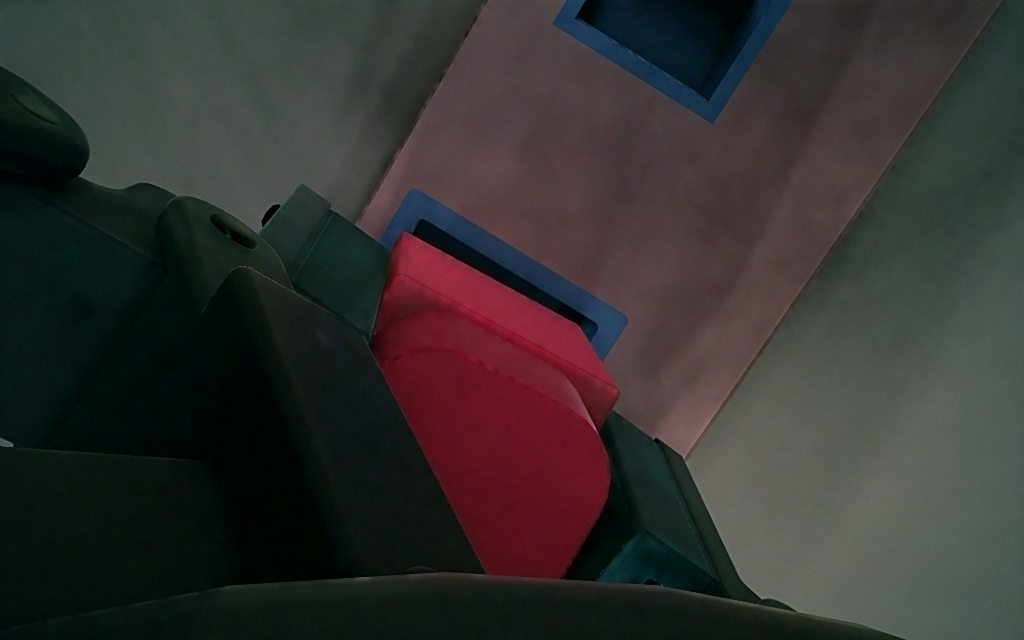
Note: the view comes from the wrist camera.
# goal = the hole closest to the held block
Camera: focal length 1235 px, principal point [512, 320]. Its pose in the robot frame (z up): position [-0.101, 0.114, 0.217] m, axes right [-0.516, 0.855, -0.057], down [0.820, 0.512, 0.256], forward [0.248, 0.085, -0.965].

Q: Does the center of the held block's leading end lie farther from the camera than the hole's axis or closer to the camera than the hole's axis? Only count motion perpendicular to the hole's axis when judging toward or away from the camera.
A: farther
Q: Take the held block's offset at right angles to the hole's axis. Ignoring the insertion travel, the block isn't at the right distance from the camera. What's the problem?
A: It's too far from the camera.
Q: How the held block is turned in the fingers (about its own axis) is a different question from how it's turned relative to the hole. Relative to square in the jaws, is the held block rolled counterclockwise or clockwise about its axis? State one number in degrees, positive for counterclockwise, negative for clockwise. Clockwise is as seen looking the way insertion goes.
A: 7
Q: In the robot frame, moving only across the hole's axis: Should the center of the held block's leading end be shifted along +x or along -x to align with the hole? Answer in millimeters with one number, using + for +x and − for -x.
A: -1.0
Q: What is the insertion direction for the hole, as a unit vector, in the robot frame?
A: [0.00, 0.00, -1.00]
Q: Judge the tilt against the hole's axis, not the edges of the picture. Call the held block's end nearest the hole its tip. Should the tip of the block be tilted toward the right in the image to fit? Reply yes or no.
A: yes
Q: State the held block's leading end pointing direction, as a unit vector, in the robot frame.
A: [0.12, -0.08, -0.99]
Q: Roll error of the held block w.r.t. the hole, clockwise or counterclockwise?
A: counterclockwise
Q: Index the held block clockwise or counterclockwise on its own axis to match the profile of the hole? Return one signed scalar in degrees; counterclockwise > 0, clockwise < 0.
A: -2
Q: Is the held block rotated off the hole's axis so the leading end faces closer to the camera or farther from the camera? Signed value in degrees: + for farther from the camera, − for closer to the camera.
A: 6
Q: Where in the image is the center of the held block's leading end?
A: [442, 370]
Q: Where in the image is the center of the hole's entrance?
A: [456, 359]
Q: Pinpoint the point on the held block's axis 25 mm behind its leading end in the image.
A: [446, 414]
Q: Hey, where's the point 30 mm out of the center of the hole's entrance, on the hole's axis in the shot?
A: [433, 424]
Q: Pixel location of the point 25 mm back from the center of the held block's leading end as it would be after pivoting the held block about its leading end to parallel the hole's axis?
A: [421, 425]
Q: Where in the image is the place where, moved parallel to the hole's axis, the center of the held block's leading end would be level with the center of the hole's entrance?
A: [446, 360]
